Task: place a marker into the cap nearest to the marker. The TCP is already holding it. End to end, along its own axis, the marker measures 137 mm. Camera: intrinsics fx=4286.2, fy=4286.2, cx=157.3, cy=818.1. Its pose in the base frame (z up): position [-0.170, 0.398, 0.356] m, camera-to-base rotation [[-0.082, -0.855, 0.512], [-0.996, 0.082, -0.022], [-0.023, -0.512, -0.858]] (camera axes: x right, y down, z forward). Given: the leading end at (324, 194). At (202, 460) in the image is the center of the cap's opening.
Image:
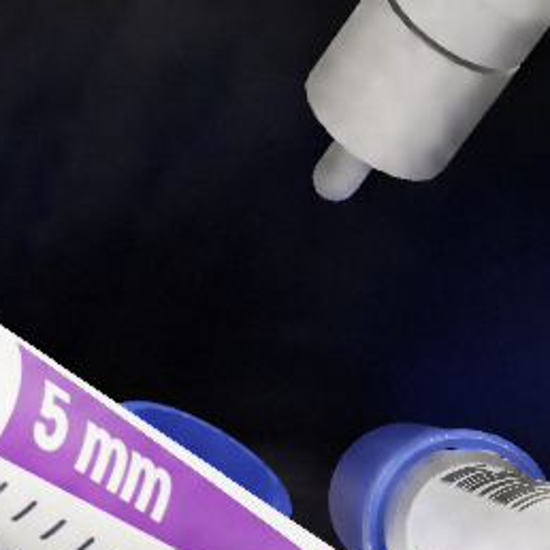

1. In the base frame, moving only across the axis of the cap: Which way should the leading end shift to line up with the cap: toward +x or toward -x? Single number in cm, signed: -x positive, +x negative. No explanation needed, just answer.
0.41
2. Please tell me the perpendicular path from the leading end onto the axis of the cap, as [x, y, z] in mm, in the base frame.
[-4.1, -1.1, 1.4]
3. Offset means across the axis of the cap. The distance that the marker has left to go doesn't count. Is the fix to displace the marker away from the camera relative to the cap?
No
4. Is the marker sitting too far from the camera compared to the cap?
Yes
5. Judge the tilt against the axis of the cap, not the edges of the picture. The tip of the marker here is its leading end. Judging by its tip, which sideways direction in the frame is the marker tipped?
Left
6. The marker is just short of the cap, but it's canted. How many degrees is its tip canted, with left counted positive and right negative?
+5°
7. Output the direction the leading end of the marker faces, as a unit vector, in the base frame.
[-0.19, 0.53, -0.83]
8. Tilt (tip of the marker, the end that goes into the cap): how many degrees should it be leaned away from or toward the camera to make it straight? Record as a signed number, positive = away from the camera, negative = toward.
-12°
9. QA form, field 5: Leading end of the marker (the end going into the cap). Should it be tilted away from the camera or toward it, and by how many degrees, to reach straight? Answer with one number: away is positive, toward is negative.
-12°
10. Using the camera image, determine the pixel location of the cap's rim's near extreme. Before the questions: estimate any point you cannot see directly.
(185, 488)
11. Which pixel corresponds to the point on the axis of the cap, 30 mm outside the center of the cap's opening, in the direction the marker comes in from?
(385, 152)
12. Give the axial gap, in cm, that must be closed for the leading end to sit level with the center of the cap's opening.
2.34 cm
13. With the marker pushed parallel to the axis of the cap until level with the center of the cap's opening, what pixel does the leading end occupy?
(184, 430)
